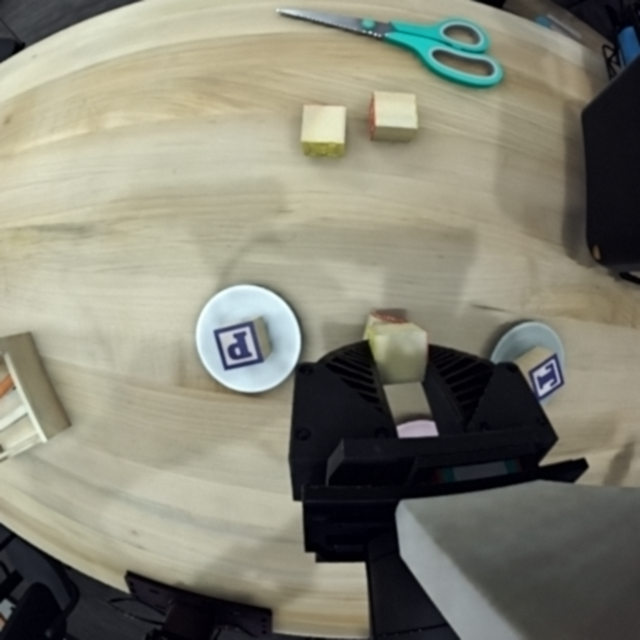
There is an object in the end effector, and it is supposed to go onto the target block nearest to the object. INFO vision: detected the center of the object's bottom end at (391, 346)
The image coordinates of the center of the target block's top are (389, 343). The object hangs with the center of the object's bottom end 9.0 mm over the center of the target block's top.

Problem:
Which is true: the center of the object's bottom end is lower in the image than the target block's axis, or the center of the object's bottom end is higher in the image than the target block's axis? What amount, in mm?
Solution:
0 mm
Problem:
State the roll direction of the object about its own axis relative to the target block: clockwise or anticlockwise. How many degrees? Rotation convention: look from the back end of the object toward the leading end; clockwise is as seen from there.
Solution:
anticlockwise, 16 deg
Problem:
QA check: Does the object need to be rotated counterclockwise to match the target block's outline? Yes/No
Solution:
No
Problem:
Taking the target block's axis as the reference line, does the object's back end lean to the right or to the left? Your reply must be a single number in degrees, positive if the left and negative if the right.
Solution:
-3
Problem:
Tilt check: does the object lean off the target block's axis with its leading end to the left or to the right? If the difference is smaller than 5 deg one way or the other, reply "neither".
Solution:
neither
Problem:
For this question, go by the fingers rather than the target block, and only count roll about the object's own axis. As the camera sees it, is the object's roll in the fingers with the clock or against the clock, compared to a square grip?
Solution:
against the clock
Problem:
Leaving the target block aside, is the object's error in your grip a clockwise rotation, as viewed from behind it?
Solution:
No
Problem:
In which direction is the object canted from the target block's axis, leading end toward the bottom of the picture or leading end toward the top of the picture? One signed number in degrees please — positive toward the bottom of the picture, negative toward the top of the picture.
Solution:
-2
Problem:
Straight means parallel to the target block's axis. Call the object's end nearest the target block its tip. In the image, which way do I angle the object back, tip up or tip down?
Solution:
Tip down
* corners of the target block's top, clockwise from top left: (374, 316), (416, 326), (404, 369), (363, 360)
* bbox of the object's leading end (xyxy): [366, 322, 413, 370]
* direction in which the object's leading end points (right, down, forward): [-0.01, -0.17, 0.99]
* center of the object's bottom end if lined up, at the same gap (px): (392, 346)
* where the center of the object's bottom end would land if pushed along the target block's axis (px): (388, 343)
